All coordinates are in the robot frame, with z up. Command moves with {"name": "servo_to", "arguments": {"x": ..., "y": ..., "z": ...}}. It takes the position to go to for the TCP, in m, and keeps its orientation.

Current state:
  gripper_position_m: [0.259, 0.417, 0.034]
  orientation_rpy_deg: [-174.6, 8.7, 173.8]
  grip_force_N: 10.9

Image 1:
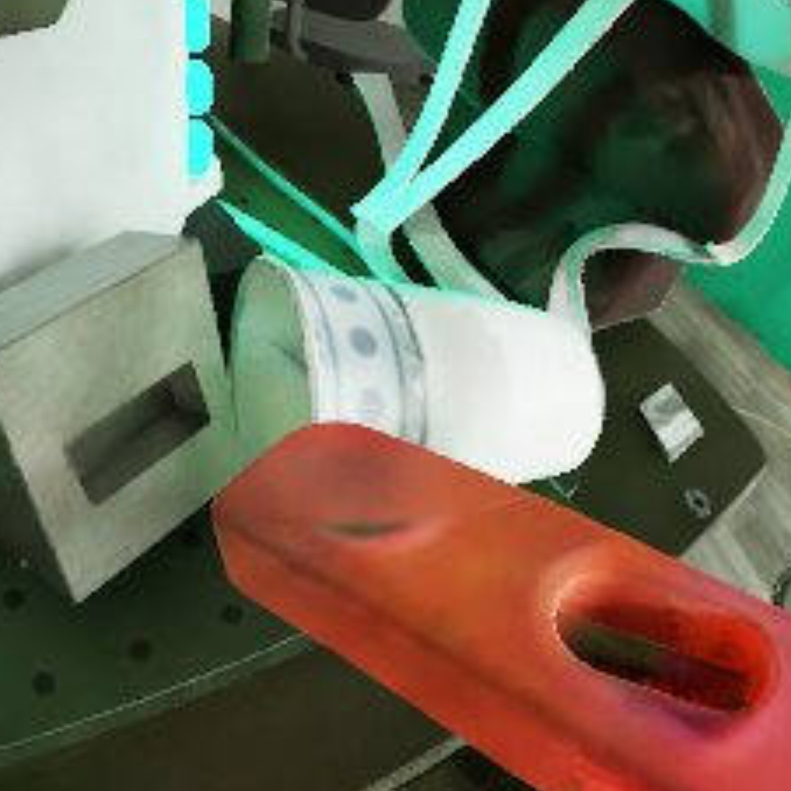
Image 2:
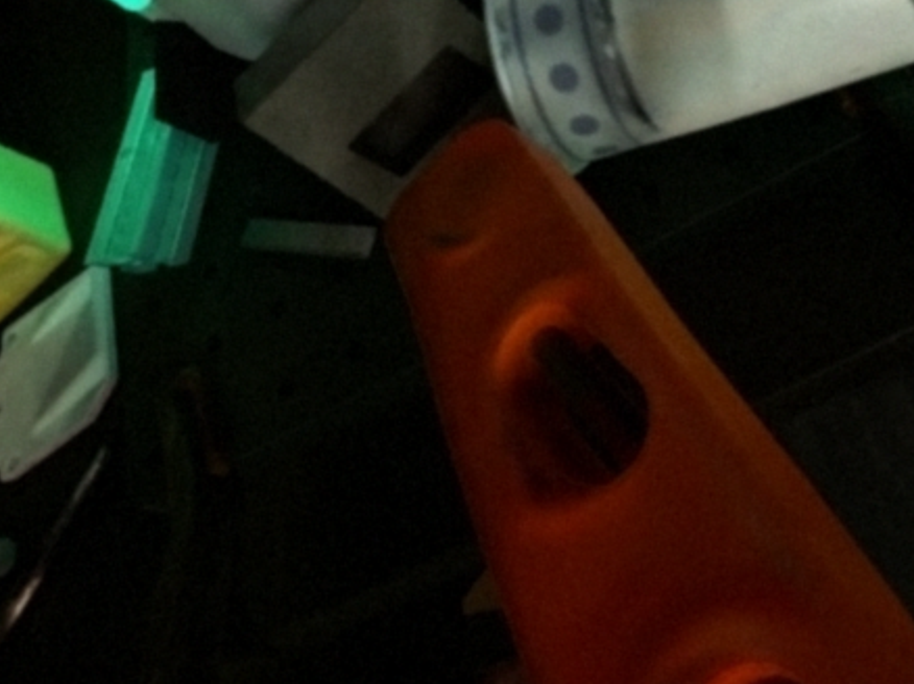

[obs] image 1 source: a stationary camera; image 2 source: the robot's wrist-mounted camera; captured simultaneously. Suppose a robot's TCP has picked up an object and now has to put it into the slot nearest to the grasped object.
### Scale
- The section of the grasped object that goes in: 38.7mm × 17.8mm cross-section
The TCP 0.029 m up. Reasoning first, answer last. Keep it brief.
Now at [0.259, 0.417, 0.034]
Move by [0.000, 0.000, 0.029]
x: 0.259 + 0.000 = 0.259
y: 0.417 + 0.000 = 0.417
z: 0.034 + 0.029 = 0.063
=> {"name": "servo_to", "arguments": {"x": 0.259, "y": 0.417, "z": 0.063}}
